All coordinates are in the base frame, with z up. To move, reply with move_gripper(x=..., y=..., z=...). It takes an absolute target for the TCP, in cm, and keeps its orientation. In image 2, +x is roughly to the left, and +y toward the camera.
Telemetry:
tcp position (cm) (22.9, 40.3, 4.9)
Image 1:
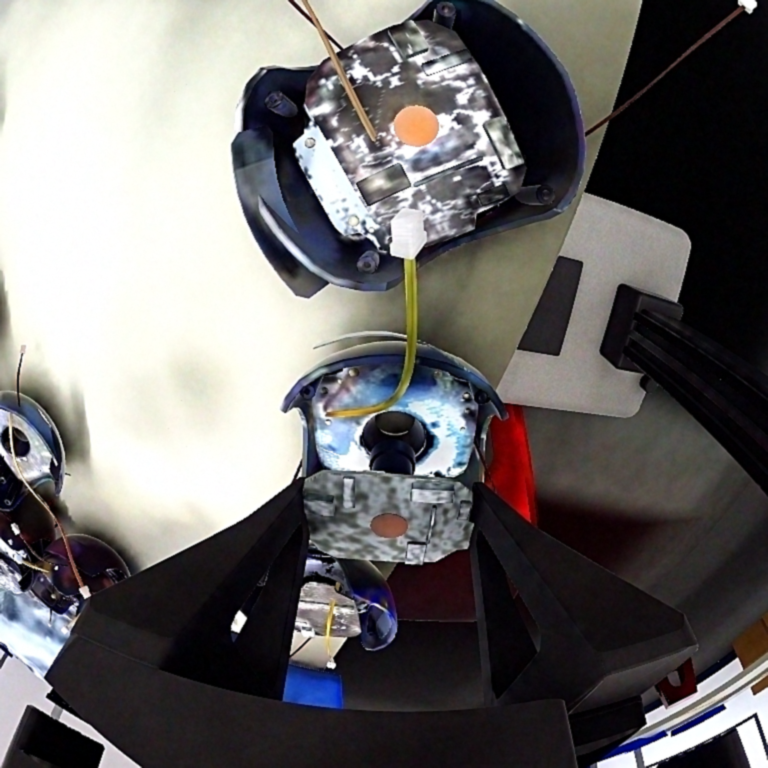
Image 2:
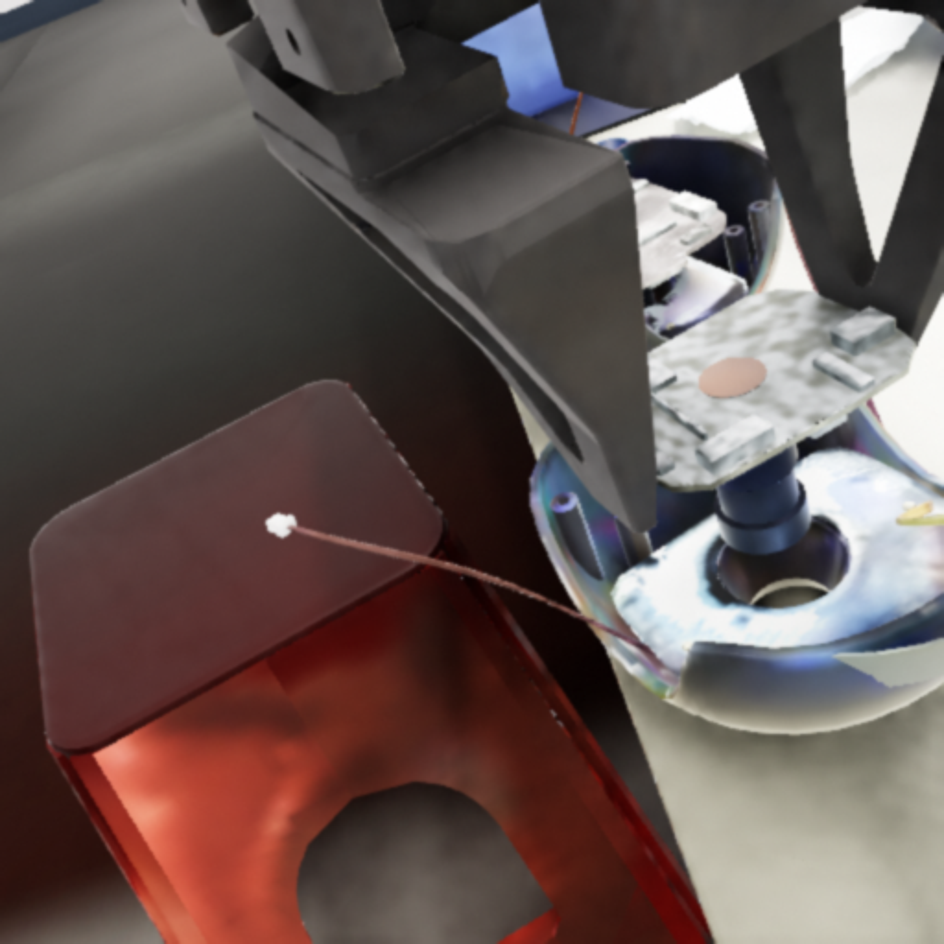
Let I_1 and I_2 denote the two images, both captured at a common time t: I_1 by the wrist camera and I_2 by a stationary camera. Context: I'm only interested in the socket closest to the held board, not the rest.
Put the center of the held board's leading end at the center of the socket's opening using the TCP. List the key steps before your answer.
Now at (22.9, 40.3, 4.9)
Move by (-0.2, 0.3, -0.6)
x: 22.9 - 0.2 = 22.7
y: 40.3 + 0.3 = 40.6
z: 4.9 - 0.6 = 4.3
Answer: move_gripper(x=22.7, y=40.6, z=4.3)

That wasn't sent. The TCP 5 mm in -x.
move_gripper(x=22.4, y=40.3, z=4.9)
